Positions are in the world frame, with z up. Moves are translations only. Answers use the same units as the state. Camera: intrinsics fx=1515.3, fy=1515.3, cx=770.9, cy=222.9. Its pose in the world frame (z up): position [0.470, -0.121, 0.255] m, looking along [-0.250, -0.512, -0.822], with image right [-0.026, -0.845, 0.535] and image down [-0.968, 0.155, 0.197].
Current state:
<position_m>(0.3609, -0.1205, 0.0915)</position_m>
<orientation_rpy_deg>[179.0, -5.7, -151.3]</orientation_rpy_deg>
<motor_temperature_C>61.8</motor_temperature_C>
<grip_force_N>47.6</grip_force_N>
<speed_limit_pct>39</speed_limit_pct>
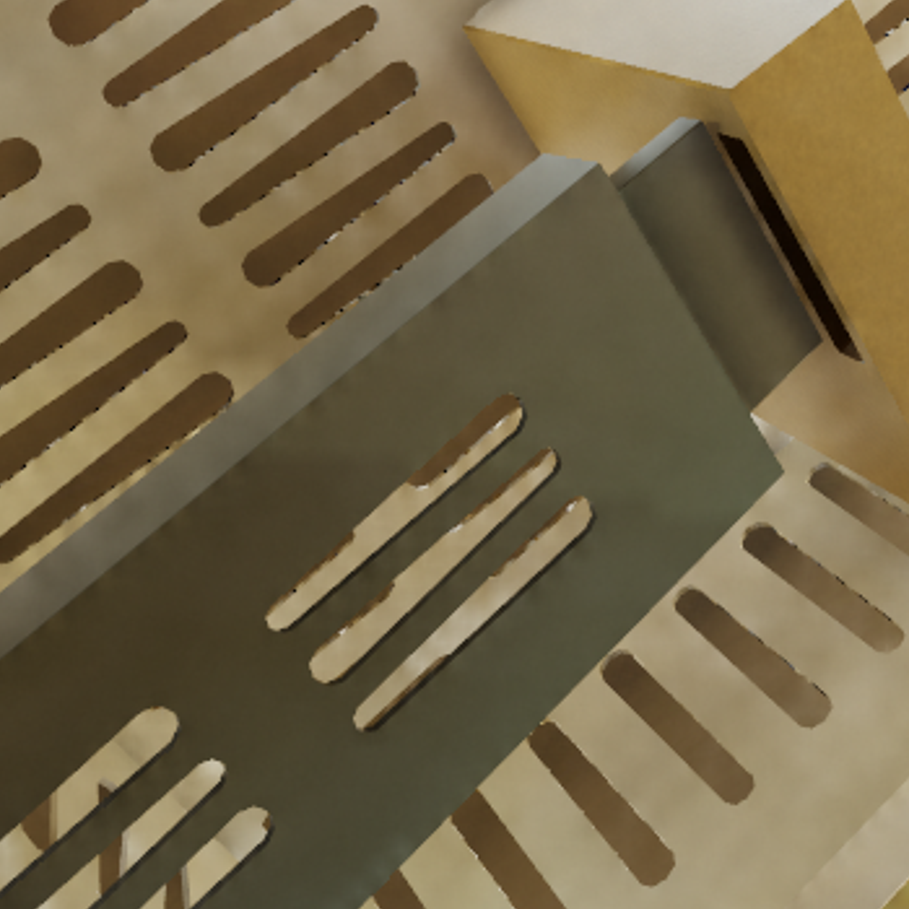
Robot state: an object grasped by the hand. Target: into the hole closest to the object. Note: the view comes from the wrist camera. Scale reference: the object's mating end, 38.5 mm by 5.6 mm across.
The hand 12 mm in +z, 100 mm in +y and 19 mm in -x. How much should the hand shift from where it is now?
(-0.0190, 0.1000, 0.0120)

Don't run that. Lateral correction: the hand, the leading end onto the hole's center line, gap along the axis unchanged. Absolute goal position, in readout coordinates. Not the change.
(0.3568, -0.1228, 0.0942)
